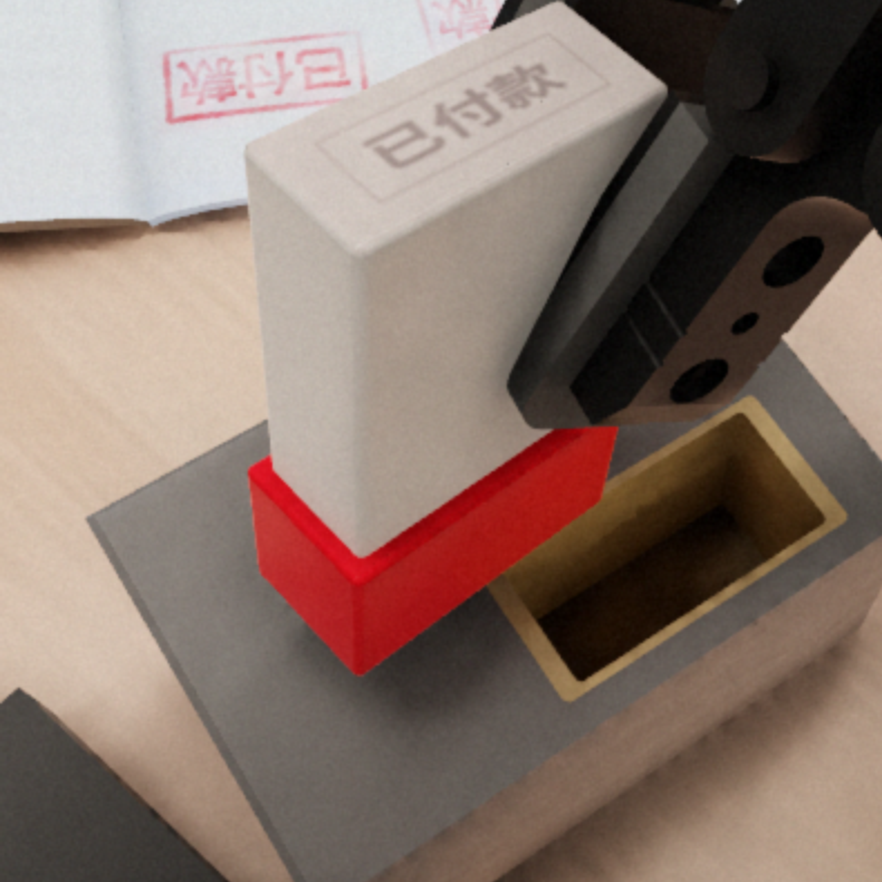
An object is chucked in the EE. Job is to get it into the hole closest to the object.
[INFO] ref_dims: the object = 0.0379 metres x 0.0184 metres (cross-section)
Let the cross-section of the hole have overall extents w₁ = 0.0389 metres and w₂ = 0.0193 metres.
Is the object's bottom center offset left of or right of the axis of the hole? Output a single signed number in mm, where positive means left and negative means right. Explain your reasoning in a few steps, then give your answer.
Bottom at x=437, y=534, hole at x=664, y=540
Gap along the axis ≈ 10.3 mm
Pushed straight in, it lands at x=445, y=564
Its miss has a component of 220.0 px left
Scale that way ≈ 7.89 px/mm
Offset = 220.0 / 7.89 = 27.9 mm
Answer: +27.9

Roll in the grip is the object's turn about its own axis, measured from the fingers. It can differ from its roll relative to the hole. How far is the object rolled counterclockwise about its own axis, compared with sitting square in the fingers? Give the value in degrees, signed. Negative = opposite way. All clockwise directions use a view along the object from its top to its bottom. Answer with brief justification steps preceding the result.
Across its bottom, its midline runs from x=306, y=625 to x=553, y=454
Square in the fingers, that would run from x=282, y=590 to x=578, y=483
So it's rolled about 16° counterclockwise
Answer: +16

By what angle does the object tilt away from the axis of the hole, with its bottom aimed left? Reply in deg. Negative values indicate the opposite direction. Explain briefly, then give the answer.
Bottom at x=437, y=534
50 mm back along its center line: x=458, y=246
If it were straight, that would be at x=381, y=325
The difference has a component of 77.8 px right
At about 11.29 px/mm, that's 77.8 / 11.29 = 6.9 mm
Its top leans asin(6.9 / 50) = 8° that way, so its bottom points left
Answer: +8

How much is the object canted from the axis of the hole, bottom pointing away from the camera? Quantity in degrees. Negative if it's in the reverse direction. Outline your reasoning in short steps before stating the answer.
Bottom at x=437, y=534
50 mm back along its center line: x=458, y=246
If it were straight, that would be at x=381, y=325
The difference has a component of 83.0 px away from the camera
At about 9.51 px/mm, that's 83.0 / 9.51 = 8.7 mm
Its top leans asin(8.7 / 50) = 10° that way, so its bottom points towards the camera
Answer: -10

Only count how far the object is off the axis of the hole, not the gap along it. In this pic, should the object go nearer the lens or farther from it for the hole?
Farther

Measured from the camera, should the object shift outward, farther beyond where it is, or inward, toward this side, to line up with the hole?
Outward

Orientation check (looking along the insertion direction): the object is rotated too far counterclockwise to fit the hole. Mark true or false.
True

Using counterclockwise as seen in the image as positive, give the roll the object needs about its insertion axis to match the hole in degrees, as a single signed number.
-9
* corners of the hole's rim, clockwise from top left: x=494, y=561, x=741, y=410, x=828, y=520, x=578, y=684
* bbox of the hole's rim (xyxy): [494, 410, 828, 684]
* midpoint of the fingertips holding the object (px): x=566, y=280
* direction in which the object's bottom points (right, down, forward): [-0.19, 0.58, 0.79]
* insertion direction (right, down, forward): [-0.08, 0.43, 0.90]
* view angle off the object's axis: 32°
